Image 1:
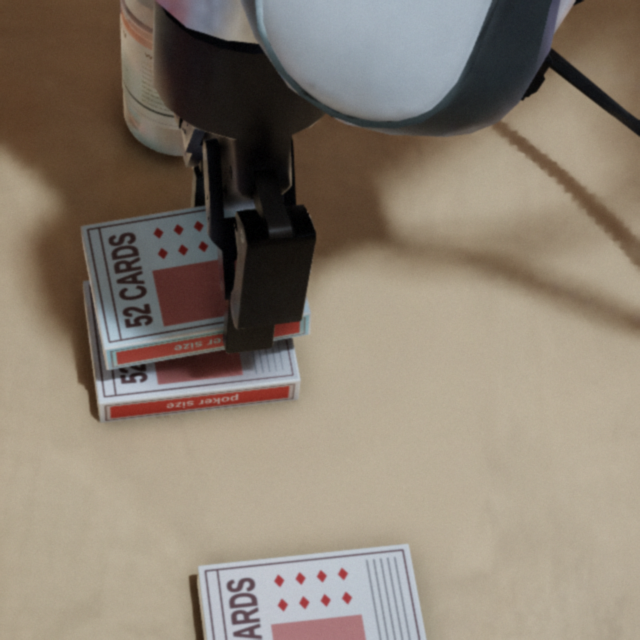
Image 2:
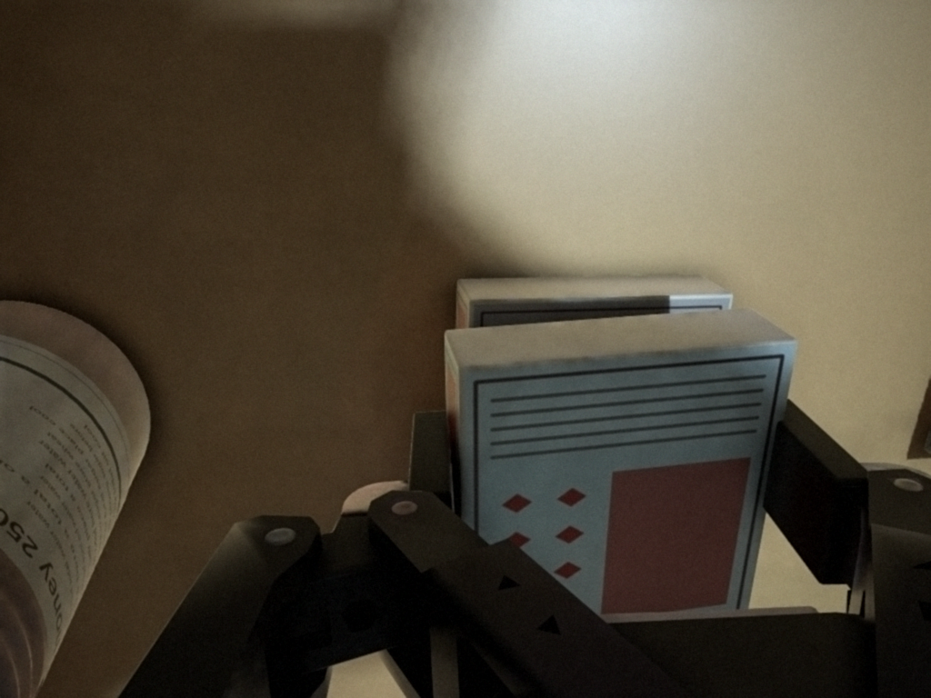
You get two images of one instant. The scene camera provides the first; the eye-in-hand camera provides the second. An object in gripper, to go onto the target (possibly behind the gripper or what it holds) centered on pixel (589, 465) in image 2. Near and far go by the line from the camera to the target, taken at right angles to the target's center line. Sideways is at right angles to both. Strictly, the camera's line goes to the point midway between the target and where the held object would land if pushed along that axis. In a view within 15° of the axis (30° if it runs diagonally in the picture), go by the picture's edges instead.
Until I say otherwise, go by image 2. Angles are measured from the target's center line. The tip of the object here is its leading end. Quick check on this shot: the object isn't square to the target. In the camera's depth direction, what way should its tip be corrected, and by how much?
Away from the camera, 2°

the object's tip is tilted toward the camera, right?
yes

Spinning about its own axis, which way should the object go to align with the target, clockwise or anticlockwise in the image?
It should go clockwise.

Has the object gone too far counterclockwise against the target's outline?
Yes

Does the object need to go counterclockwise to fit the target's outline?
No

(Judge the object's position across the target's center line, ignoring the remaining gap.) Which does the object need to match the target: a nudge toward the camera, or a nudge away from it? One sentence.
It needs a nudge away from the camera.

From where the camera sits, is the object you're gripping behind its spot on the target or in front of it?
In front

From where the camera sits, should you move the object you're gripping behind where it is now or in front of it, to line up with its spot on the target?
Behind

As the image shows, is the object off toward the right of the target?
No

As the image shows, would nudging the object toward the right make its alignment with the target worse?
No

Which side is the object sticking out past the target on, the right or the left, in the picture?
left
